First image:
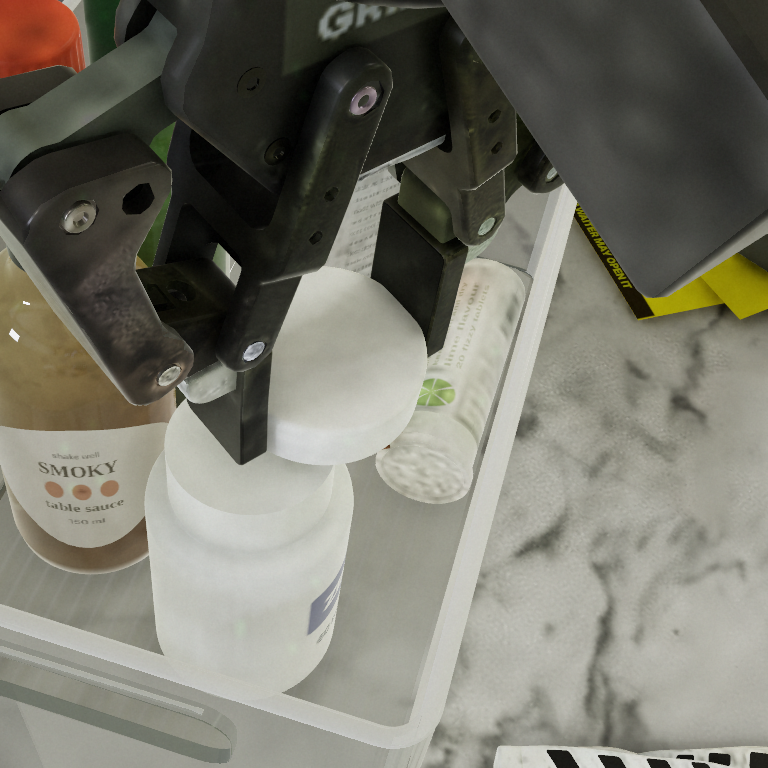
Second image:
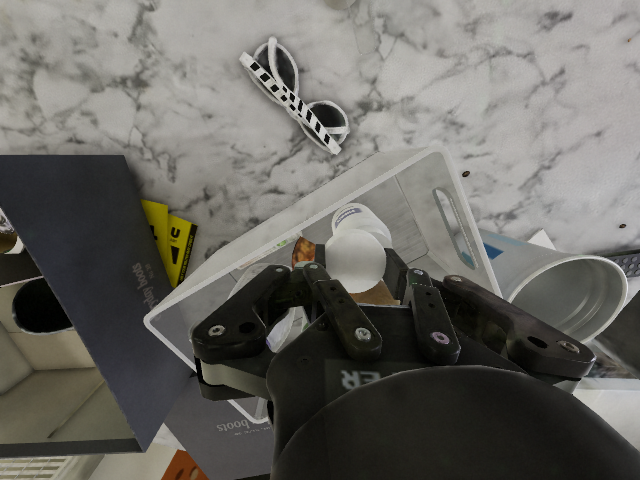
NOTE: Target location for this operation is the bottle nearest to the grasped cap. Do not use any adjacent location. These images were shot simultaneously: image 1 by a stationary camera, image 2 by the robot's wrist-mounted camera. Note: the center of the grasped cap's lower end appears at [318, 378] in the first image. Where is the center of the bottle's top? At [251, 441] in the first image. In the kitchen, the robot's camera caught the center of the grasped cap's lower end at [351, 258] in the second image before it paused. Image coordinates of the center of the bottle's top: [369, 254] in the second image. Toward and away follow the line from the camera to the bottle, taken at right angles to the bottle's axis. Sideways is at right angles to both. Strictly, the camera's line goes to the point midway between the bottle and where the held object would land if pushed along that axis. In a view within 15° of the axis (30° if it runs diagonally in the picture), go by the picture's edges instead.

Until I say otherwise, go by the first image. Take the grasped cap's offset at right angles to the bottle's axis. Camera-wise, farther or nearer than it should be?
Farther
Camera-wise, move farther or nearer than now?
Nearer
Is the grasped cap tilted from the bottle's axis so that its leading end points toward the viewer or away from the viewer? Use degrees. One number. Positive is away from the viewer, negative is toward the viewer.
3
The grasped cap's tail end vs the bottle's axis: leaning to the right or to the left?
Right
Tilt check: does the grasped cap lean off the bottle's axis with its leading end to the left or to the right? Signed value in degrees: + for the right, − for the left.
-3
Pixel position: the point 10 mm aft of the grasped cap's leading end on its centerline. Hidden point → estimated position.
[323, 353]
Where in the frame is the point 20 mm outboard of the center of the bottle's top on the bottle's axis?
[252, 389]
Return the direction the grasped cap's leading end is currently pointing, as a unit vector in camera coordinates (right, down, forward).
[-0.15, 0.56, 0.82]
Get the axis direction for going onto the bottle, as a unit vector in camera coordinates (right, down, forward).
[-0.10, 0.61, 0.79]
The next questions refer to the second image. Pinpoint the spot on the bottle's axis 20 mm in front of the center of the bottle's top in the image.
[374, 265]
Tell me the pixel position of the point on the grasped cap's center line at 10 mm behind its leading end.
[353, 263]
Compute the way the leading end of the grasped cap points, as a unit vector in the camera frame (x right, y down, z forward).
[-0.01, -0.28, 0.96]
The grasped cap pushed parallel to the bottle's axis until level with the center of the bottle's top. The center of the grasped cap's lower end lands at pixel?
[349, 250]
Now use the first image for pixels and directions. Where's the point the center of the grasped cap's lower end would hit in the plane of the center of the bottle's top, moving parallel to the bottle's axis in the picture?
[315, 414]
